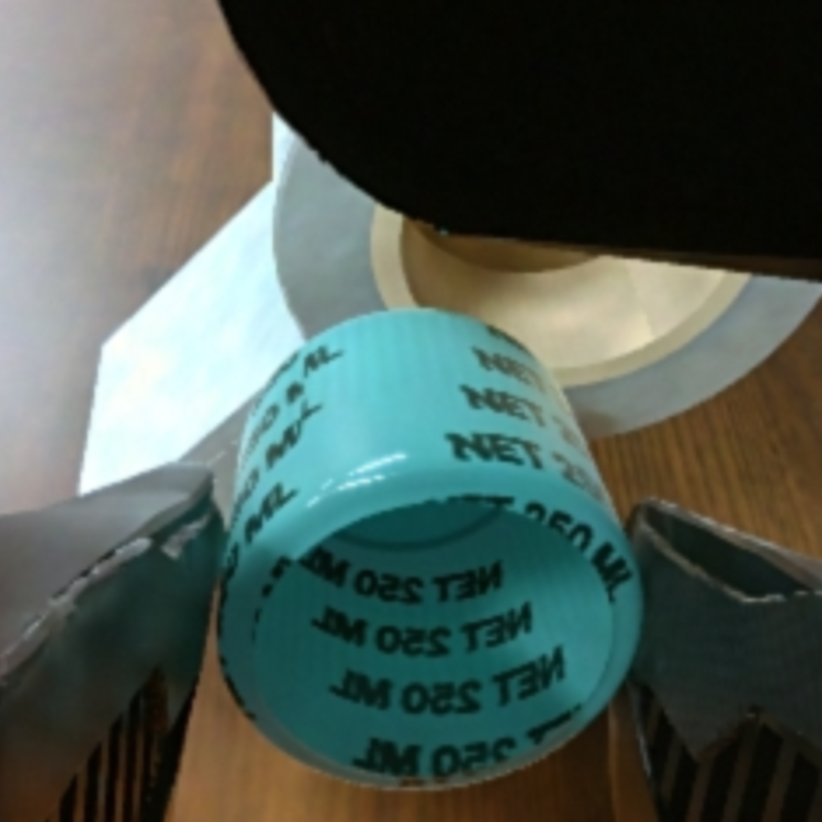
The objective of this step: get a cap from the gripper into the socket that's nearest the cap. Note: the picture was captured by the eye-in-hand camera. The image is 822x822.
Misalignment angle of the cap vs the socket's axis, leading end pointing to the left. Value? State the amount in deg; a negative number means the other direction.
2
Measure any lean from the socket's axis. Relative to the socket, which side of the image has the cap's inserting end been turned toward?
Left
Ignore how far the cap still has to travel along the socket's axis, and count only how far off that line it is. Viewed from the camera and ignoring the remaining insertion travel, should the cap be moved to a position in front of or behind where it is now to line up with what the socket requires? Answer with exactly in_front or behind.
in_front
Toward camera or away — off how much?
10.5 mm away from the camera.
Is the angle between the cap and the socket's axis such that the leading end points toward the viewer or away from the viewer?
Away
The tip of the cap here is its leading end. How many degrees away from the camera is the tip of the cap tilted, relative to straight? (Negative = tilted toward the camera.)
12°
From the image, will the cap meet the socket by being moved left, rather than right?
No
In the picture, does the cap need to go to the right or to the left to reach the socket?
It needs to go to the right.
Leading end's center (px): (407, 443)
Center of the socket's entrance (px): (573, 238)
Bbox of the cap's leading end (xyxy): [246, 301, 564, 569]
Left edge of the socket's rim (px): (403, 274)
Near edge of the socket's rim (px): (551, 87)
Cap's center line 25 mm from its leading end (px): (431, 618)
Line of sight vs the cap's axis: 34 degrees
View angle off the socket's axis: 38 degrees
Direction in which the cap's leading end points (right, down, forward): [-0.11, -0.46, 0.88]
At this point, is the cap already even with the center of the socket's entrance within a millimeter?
No
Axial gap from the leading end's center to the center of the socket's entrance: 12.8 mm
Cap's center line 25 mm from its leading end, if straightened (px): (433, 662)
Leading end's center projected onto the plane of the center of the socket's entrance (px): (397, 356)
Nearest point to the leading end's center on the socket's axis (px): (599, 320)
